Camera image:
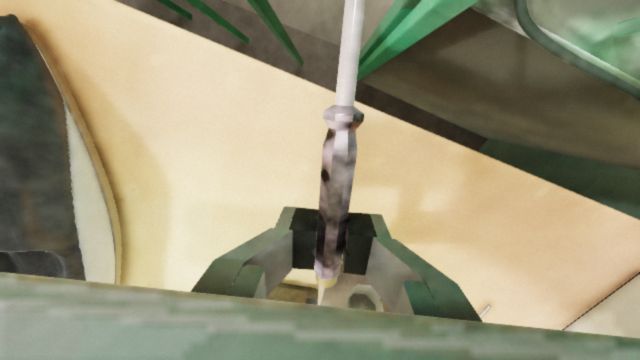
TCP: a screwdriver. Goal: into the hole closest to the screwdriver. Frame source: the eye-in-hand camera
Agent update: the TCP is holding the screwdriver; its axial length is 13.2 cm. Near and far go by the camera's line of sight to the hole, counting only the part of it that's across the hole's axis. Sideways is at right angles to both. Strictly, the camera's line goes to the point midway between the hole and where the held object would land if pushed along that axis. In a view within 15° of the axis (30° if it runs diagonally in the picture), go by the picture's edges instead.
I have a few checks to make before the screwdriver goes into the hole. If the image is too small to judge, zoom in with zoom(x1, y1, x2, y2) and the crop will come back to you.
zoom(220, 180, 400, 360)
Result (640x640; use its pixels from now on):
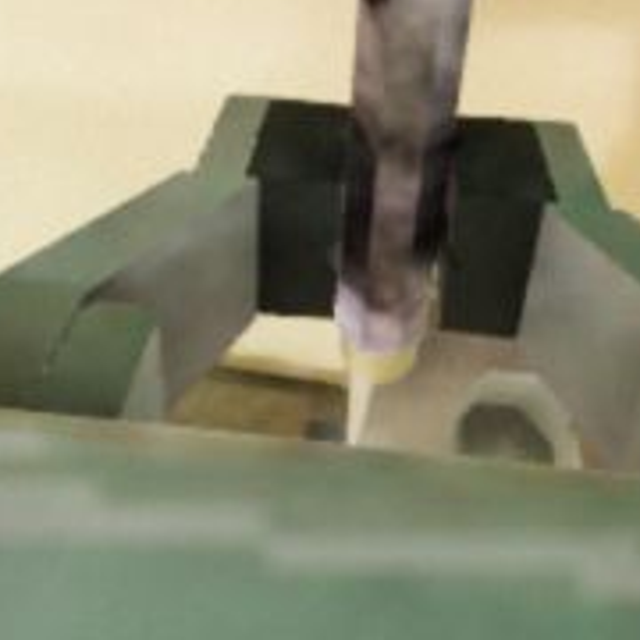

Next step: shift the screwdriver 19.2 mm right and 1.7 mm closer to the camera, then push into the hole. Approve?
Not yet. Swing the screwdriver's rear end 5° right and 19° closer to the camera, pivoting on its leading end. Then make that move, and slide it straight in.

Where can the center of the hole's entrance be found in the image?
(516, 438)

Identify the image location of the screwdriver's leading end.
(377, 351)

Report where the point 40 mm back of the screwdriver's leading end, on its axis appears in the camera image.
(405, 86)

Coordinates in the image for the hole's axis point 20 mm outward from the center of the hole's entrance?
(550, 383)

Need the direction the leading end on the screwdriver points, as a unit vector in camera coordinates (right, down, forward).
[-0.06, 0.91, 0.41]

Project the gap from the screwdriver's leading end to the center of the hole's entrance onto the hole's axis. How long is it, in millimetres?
2.1 mm

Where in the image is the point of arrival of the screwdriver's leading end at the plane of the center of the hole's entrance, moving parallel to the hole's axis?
(376, 357)

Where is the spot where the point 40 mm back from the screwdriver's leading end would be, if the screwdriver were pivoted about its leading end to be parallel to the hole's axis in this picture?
(391, 186)
